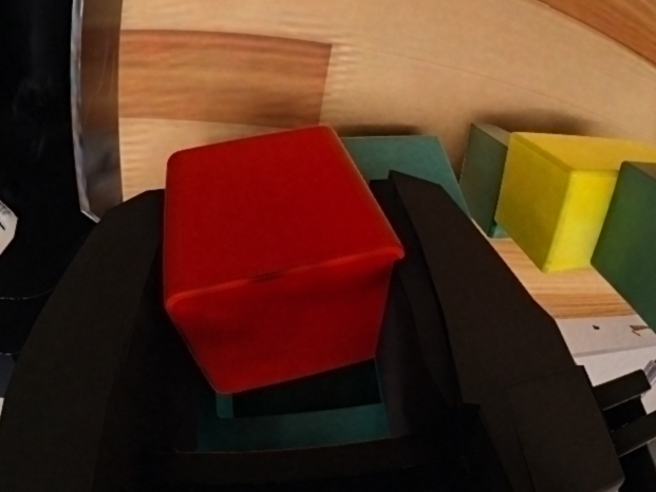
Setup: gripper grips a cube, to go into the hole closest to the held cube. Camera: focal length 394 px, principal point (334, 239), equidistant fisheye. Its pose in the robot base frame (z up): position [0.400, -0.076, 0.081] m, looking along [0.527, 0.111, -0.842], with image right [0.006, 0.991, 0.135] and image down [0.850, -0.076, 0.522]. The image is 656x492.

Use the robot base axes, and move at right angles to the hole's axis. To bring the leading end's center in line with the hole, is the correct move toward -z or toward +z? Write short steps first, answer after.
Move to the right ≈ 2.8 mm, along [-0.02, 1.00, -0.04]
Move further from the camera ≈ -1.9 mm, along [-0.43, -0.05, -0.90]
z: 2.8 × -0.04 + -1.9 × -0.9 = 1.6 mm
Answer: +z

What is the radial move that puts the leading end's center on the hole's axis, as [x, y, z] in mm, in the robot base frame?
[0.8, 2.9, 1.6]

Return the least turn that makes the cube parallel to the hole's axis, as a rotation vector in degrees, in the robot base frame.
[0, 12, -1]

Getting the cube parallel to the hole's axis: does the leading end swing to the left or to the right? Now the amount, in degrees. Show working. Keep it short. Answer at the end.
Leading end at (281, 309)
20 mm back along its center line: (270, 234)
If it were straight, that would be at (272, 255)
The difference has a component of 0.3 px to the left
At about 6.76 px/mm, that's 0.3 / 6.76 = 0.0 mm
Its back end leans asin(0.0 / 20) = 0° that way
Answer: 0 degrees

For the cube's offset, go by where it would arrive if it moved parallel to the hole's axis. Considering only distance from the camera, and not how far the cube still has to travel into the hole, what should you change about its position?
Move it closer to the camera

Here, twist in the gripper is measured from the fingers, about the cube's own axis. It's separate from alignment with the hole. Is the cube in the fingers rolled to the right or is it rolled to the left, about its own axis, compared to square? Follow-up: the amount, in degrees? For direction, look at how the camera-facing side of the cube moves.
right, 10 degrees

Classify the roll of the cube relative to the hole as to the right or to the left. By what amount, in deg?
right, 9 degrees

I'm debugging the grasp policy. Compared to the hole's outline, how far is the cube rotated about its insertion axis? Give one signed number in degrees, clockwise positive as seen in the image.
-9°

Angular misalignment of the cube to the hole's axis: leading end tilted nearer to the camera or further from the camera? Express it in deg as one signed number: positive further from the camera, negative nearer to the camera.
-12

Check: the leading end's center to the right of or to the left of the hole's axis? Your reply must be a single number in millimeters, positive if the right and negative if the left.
-2.8
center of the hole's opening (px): (299, 326)
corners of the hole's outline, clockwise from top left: (215, 257), (368, 245), (398, 400), (216, 418)
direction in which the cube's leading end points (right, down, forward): [-0.02, 0.70, 0.72]
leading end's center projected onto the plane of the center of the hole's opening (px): (283, 319)
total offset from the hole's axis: 3.4 mm
